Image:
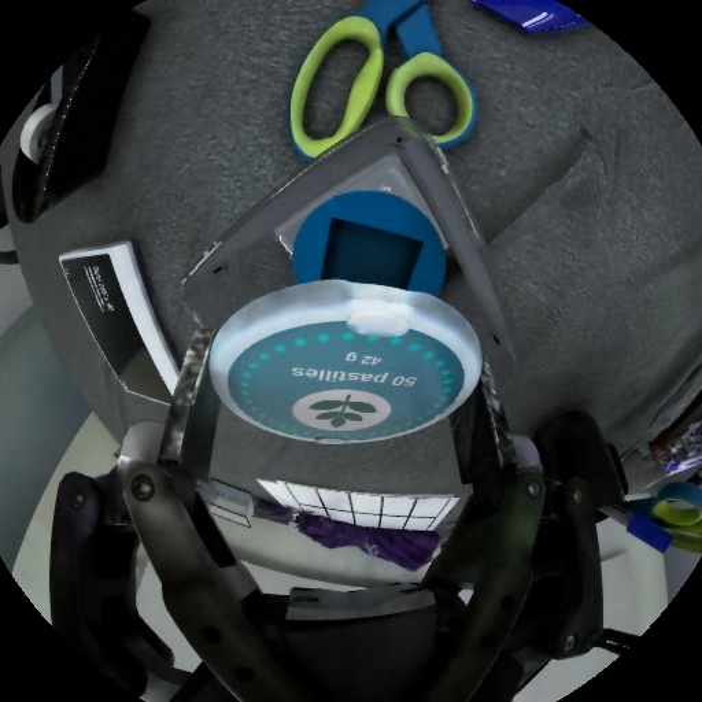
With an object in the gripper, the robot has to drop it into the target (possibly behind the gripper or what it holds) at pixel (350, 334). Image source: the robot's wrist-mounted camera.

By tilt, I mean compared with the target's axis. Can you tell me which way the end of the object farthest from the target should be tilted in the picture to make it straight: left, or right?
Left
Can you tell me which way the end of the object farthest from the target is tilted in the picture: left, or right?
Right
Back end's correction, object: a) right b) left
b
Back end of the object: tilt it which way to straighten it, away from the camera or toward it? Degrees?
Toward the camera, 10.2°
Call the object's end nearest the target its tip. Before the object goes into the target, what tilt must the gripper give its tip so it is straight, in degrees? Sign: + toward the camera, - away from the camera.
-10.2°
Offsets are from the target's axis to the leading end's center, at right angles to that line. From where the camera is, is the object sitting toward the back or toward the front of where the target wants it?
back
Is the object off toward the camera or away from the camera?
away from the camera
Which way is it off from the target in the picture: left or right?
Right
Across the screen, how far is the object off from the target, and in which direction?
2.4 mm to the right
